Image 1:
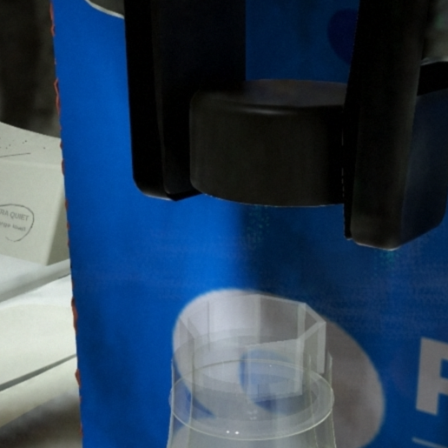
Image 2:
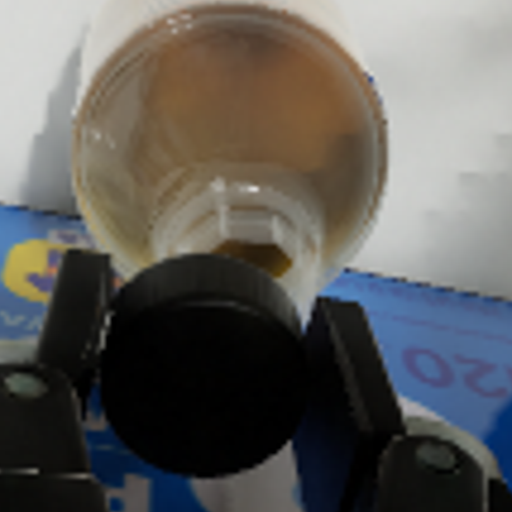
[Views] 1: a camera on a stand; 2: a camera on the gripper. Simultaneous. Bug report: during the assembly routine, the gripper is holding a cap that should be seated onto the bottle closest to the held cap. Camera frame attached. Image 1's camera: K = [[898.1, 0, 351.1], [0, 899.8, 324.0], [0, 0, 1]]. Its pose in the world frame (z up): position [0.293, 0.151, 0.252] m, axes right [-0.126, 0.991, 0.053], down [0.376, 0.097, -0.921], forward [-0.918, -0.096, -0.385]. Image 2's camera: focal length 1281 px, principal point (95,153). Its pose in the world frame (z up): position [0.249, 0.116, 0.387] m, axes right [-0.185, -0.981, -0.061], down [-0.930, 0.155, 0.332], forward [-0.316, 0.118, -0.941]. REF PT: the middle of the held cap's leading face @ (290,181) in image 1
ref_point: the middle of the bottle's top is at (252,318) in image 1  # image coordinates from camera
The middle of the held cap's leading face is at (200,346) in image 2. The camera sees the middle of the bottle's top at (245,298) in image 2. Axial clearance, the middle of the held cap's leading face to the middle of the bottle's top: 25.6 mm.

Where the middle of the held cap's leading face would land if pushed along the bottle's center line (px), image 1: (286,336)
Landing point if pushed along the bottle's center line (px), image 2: (198,272)

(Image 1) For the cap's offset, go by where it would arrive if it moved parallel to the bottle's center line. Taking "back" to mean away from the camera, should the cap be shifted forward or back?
back

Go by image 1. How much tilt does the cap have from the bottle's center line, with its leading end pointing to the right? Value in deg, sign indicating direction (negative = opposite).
+1

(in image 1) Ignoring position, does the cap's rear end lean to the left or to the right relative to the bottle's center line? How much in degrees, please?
Left, 1°
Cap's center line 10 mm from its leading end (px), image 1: (290,114)
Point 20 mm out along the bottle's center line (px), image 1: (254,203)
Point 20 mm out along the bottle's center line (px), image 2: (252,356)

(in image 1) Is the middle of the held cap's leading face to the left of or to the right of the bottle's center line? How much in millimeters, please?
Right, 5.6 mm

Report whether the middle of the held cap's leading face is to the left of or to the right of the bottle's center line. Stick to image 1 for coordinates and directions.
Right
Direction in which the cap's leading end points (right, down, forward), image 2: [0.04, -0.33, 0.94]

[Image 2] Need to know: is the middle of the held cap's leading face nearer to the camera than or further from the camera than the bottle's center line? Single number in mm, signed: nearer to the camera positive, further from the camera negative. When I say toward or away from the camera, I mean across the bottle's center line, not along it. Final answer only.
+5.3

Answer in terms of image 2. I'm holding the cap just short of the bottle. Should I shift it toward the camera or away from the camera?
I should shift it away from the camera.
